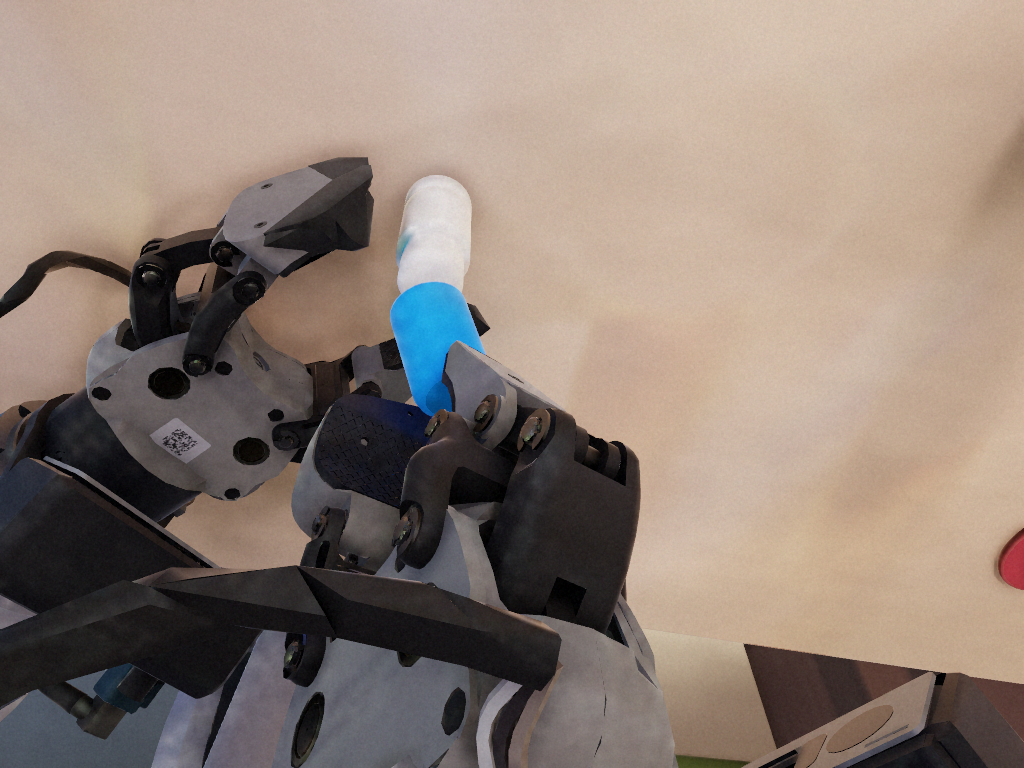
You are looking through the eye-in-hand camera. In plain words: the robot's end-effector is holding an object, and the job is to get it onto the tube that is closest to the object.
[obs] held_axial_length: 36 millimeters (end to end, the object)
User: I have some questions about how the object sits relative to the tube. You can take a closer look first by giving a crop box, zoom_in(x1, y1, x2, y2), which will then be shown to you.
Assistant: zoom_in(330, 200, 500, 370)
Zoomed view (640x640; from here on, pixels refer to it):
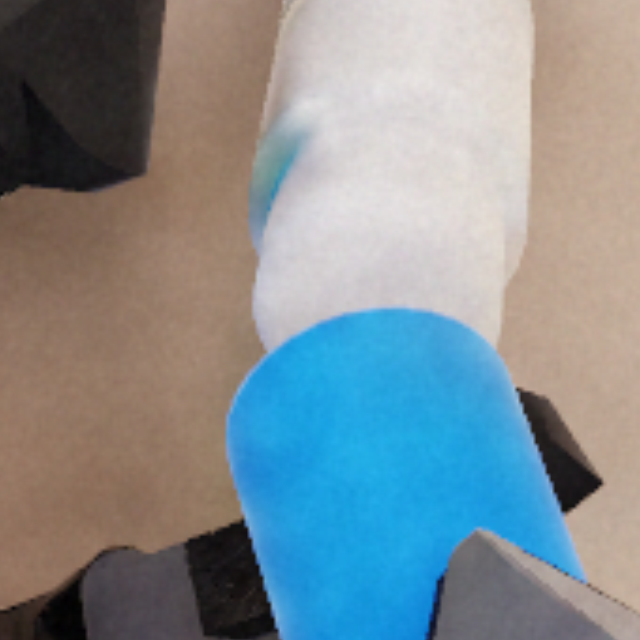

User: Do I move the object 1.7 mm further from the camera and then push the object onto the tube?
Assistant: No. That move goes the wrong way. Swing the object's tail end 16.9 degrees to the left and 7.9 degrees nearer to the camera, pivoting on its leading end. Shift the object 1.7 mm nearer to the camera. Then push it straight on.
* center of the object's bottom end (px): (370, 419)
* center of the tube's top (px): (377, 317)
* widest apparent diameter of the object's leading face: 292 px
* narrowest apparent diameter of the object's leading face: 210 px
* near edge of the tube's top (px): (388, 207)
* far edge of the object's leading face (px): (353, 524)
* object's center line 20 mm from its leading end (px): (426, 587)
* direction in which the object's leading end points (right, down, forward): [-0.30, -0.73, 0.61]
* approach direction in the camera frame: [-0.04, -0.64, 0.77]
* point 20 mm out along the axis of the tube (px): (363, 445)
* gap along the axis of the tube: 13.5 mm
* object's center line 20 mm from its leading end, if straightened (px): (355, 560)
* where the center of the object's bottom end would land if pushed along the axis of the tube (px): (379, 334)
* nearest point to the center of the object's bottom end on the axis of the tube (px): (368, 402)
